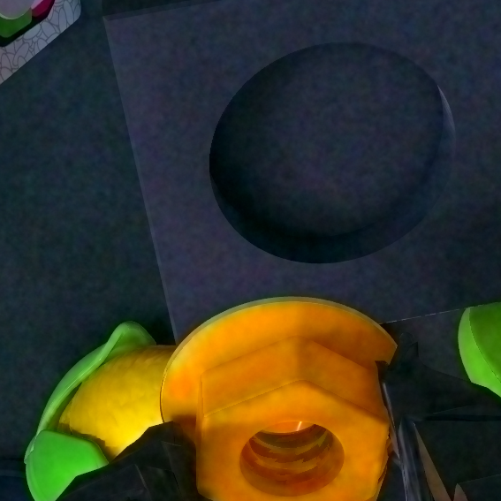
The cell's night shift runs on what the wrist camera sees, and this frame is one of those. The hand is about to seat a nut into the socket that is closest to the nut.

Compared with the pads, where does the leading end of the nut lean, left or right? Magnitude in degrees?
0°
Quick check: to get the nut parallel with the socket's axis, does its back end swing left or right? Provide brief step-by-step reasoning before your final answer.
Leading end at x=284, y=396
10 mm back along its center line: x=290, y=446
If it were straight, that would be at x=295, y=444
The difference has a component of 5.2 px left
At about 7.6 px/mm, that's 5.2 / 7.6 = 0.7 mm
Its back end leans asin(0.7 / 10) = 4° that way, so its leading end points right
Answer: Right
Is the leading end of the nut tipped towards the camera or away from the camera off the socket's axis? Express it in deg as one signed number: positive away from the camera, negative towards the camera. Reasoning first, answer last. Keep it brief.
If it were straight, the nut would be seen about 41° from end-on
It's seen about 42° from end-on
Its back end leans 42 - 41 = 1° away from the camera, so its leading end points towards the camera
Answer: -1
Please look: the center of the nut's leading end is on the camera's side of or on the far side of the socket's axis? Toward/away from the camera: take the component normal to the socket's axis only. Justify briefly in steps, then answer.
Leading end at x=284, y=396, socket at x=333, y=159
Gap along the axis ≈ 27.3 mm
Pushed straight in, it lands at x=259, y=284
Its miss has a component of 99.8 px away from the camera
Scale that way ≈ 5.58 px/mm
Offset = 99.8 / 5.58 = 17.9 mm
Answer: Far side
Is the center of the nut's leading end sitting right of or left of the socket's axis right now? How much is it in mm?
Left, 15.7 mm
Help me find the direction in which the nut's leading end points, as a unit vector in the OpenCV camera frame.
[-0.05, -0.63, 0.78]
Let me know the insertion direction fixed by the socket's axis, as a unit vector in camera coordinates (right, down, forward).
[-0.11, -0.60, 0.80]
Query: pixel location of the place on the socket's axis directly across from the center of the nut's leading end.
x=369, y=262
